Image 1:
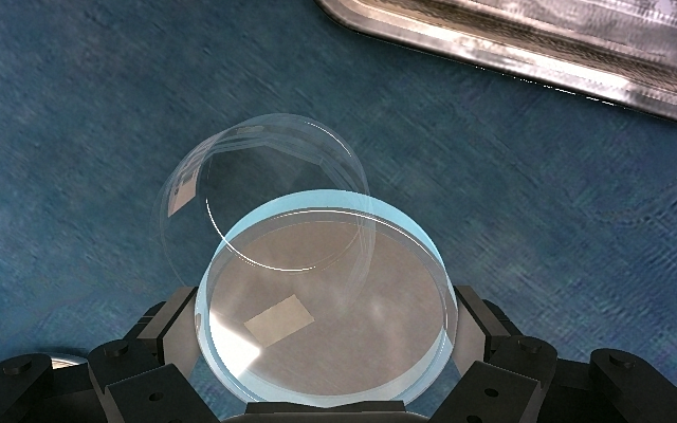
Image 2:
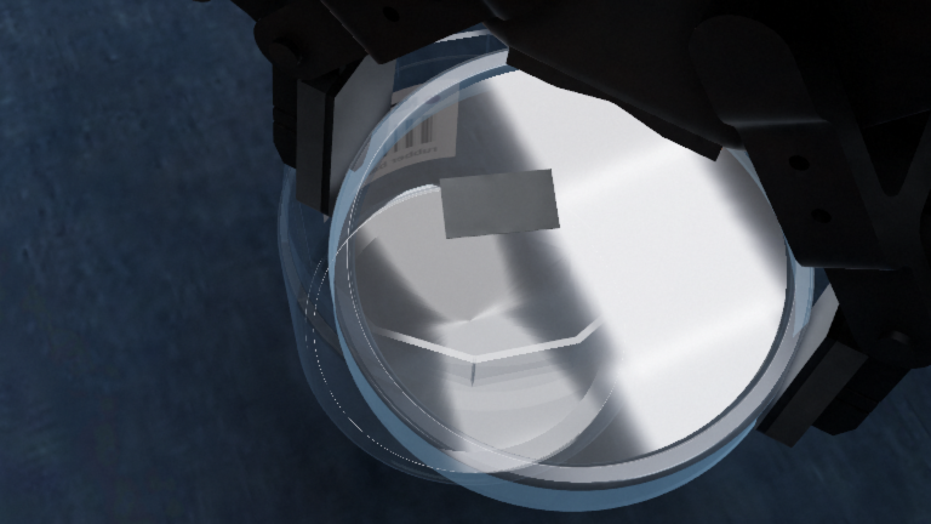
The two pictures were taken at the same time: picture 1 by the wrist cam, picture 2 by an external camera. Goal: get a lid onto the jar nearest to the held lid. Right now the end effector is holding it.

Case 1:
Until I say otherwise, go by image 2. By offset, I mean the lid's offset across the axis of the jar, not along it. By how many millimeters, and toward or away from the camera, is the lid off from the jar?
23.2 mm toward the camera.

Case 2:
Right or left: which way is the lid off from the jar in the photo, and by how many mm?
Right, 18.1 mm

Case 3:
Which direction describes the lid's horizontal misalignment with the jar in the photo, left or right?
Right

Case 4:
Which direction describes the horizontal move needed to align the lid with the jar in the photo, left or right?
Left

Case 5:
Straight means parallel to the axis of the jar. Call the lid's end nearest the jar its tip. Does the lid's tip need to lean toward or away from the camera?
It needs to lean toward the camera.

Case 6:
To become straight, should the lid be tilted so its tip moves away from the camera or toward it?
It should be tilted so its tip moves toward the camera.

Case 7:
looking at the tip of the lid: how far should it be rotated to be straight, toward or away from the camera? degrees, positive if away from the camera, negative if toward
-4.8°
